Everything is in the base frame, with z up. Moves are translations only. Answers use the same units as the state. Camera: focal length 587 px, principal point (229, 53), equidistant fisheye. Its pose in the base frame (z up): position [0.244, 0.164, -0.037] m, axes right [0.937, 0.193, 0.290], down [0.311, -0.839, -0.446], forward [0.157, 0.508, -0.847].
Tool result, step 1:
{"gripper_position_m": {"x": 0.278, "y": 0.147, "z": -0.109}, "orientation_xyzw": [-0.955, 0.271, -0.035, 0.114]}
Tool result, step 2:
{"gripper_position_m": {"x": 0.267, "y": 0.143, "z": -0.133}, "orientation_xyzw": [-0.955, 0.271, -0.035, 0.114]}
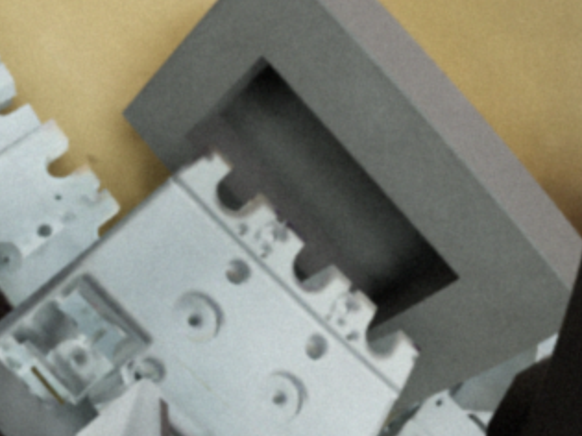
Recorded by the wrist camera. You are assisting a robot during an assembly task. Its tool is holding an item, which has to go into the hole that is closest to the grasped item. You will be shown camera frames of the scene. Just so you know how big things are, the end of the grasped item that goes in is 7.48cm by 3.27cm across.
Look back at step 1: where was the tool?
{"x": 0.278, "y": 0.147, "z": -0.109}
